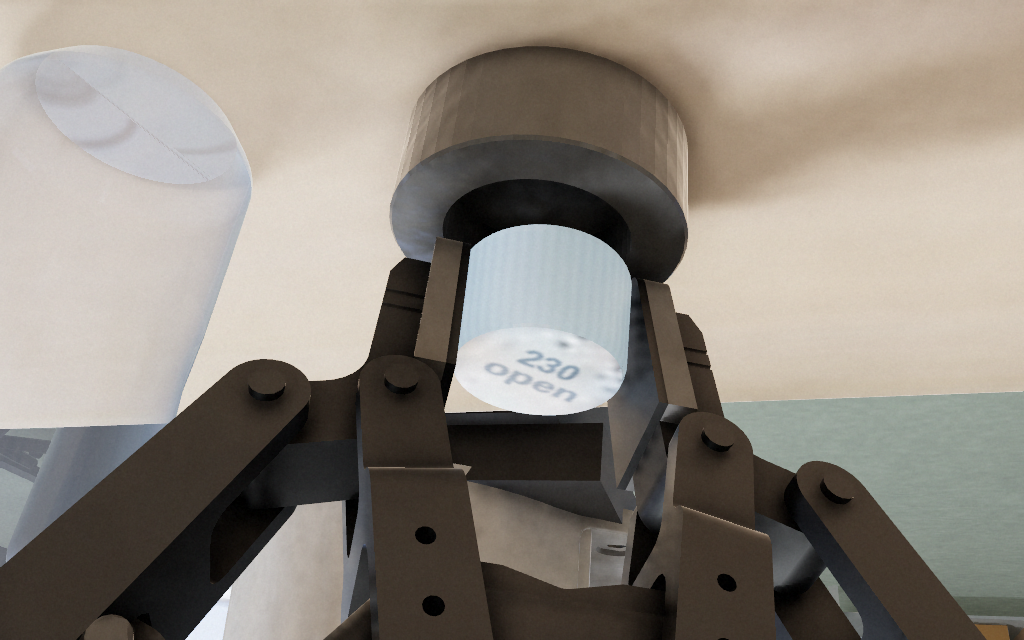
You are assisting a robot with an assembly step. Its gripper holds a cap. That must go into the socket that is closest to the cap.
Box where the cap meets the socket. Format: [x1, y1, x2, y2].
[380, 80, 740, 440]
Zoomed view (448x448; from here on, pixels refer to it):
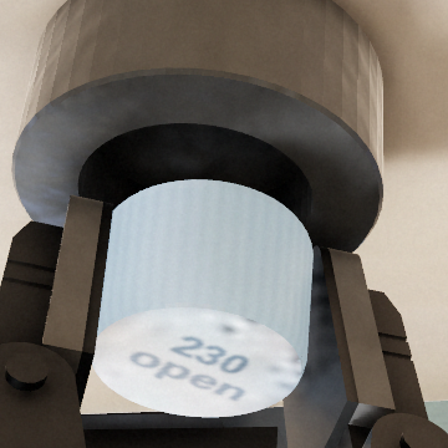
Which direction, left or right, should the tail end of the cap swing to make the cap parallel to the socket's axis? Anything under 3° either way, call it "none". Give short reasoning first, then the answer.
Leading end at [205, 247]
20 mm back along its center line: [196, 354]
If it were straight, that would be at [194, 358]
The difference has a component of 1.2 px right
At about 6.7 px/mm, that's 1.2 / 6.7 = 0.2 mm
Its tail end leans asin(0.2 / 20) = 1° that way, so its leading end points left
Answer: none
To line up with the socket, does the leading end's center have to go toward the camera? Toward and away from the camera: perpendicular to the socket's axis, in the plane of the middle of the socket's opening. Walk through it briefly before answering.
Leading end at [205, 247], socket at [194, 200]
Gap along the axis ≈ 3.0 mm
Pushed straight in, it lands at [207, 231]
Its miss has a component of 29.8 px away from the camera
Scale that way ≈ 3.65 px/mm
Offset = 29.8 / 3.65 = 8.2 mm
Answer: yes
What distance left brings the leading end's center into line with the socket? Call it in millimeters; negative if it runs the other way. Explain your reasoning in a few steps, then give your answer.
Leading end at [205, 247], socket at [194, 200]
Gap along the axis ≈ 3.0 mm
Pushed straight in, it lands at [207, 231]
Its miss has a component of 16.0 px right
Scale that way ≈ 6.34 px/mm
Offset = 16.0 / 6.34 = 2.5 mm
Answer: +2.5
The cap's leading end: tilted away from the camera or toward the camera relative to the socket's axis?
away
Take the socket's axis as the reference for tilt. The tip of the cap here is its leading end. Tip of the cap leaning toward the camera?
No
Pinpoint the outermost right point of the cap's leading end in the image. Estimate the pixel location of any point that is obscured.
[311, 257]
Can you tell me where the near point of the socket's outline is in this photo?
[201, 124]
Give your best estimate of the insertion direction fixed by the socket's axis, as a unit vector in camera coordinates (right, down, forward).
[0.10, -0.86, 0.50]
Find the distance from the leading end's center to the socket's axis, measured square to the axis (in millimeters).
8.5
